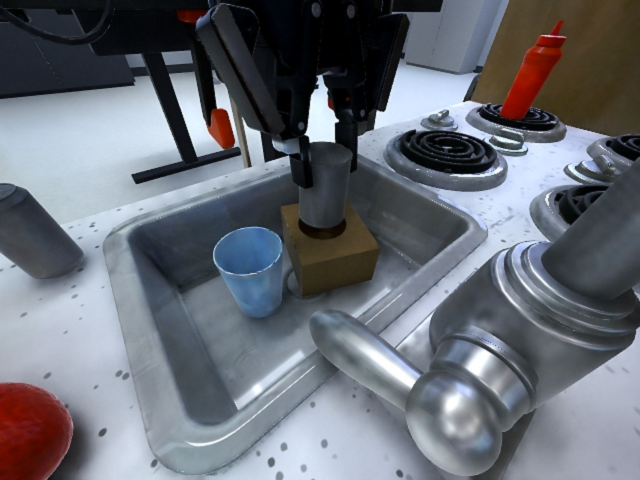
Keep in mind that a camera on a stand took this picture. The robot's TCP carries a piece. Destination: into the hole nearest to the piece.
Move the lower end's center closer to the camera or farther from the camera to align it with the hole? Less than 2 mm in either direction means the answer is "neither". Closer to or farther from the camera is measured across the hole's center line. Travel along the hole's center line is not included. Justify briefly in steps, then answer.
Lower end at x=321, y=213, hole at x=322, y=222
Gap along the axis ≈ 5.8 mm
Pushed straight in, it lands at x=321, y=218
Its miss has a component of 4.6 px farther from the camera
Scale that way ≈ 0.66 px/mm
Offset = 4.6 / 0.66 = 7.0 mm
Answer: Closer
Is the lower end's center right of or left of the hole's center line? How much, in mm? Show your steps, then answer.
Lower end at x=321, y=213, hole at x=322, y=222
Gap along the axis ≈ 5.8 mm
Pushed straight in, it lands at x=321, y=218
Its miss has a component of 1.1 px left
Scale that way ≈ 1.04 px/mm
Offset = 1.1 / 1.04 = 1.1 mm
Answer: Left, 1.1 mm
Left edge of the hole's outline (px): x=298, y=221
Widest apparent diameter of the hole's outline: 48 px
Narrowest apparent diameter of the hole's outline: 31 px
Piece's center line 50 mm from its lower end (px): x=324, y=164
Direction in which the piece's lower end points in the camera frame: [-0.04, 0.72, 0.69]
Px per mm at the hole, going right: 1.1
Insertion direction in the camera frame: [-0.03, 0.72, 0.69]
